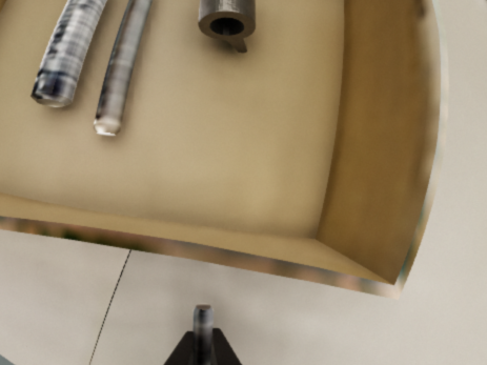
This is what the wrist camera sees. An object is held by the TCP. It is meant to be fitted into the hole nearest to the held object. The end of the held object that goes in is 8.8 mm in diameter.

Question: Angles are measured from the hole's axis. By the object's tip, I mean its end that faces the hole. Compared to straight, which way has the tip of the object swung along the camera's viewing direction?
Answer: Toward the camera
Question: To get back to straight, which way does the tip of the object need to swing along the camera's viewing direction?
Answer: Away from the camera
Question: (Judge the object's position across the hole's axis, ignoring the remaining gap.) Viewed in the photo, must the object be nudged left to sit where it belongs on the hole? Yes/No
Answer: No
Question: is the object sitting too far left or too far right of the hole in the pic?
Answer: too far left
